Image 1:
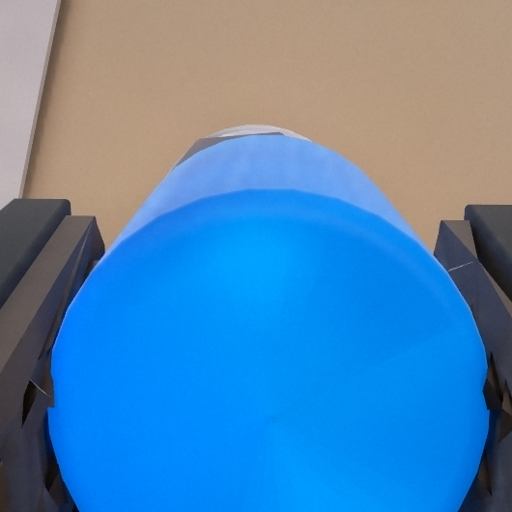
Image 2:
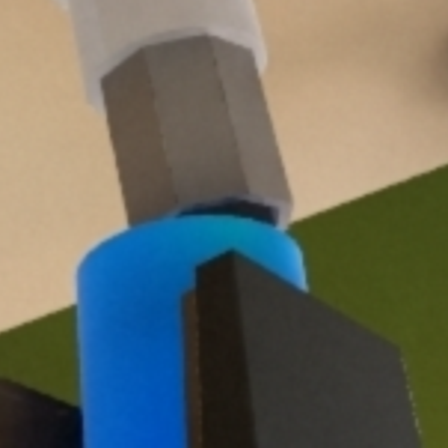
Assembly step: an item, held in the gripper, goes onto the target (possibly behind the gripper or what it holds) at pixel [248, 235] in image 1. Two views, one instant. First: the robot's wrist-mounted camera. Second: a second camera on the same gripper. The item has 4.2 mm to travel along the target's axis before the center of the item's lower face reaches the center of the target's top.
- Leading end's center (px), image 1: (267, 276)
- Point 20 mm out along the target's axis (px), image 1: (240, 239)
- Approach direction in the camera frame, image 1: [-0.02, -0.14, 0.99]
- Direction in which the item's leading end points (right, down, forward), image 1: [-0.03, -0.29, 0.96]
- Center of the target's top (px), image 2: (212, 232)
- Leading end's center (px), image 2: (188, 269)
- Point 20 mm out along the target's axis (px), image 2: (254, 411)
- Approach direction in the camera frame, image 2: [-0.20, -0.91, 0.37]
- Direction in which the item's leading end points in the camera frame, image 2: [-0.08, -0.88, 0.47]
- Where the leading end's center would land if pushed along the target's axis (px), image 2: (180, 233)
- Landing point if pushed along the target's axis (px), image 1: (268, 274)

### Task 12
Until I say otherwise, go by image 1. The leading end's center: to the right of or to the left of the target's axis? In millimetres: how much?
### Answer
1.8 mm right

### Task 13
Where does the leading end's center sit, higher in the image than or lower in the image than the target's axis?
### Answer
Lower

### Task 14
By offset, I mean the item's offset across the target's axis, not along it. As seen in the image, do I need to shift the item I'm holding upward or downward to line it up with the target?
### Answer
upward

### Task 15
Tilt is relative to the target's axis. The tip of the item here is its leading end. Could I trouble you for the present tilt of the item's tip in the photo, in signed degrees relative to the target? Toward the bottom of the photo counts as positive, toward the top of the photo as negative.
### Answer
-8.7°

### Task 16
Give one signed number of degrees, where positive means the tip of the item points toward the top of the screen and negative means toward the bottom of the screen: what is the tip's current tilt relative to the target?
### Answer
8.7

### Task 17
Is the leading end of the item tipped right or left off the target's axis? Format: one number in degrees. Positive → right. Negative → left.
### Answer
-0.7

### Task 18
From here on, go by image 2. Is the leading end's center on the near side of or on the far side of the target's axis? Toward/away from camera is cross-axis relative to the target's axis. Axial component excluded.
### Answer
Near side

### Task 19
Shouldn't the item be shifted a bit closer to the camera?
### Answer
No
